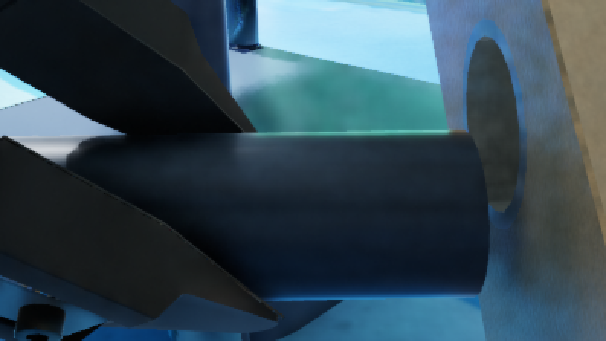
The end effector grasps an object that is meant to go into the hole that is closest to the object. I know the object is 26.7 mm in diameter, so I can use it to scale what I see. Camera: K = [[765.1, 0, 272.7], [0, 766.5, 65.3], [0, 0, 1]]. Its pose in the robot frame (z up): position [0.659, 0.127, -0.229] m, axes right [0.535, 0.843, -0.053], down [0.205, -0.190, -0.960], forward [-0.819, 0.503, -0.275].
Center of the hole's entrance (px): (489, 123)
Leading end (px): (466, 211)
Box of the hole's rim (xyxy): [466, 36, 519, 211]
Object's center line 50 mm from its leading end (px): (162, 216)
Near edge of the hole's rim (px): (518, 116)
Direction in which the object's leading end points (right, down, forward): [1.00, -0.01, 0.01]
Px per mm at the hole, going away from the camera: 1.8
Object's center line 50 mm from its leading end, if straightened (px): (162, 230)
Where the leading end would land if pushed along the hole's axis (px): (499, 209)
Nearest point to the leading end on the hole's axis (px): (457, 125)
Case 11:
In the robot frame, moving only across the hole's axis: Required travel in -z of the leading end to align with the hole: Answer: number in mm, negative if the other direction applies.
-12.8
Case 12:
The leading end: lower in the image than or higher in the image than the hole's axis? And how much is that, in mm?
Lower, 14.3 mm
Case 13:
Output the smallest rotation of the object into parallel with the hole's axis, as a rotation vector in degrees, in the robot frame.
[2, -1, 1]
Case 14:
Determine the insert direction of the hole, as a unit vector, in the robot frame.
[0.51, 0.86, 0.00]
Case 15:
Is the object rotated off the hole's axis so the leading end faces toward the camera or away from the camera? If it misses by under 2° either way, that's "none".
none
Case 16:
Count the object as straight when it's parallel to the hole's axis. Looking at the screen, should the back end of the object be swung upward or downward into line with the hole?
downward
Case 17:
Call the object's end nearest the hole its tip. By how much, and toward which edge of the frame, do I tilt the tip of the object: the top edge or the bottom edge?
3° toward the top edge
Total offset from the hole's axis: 14.3 mm
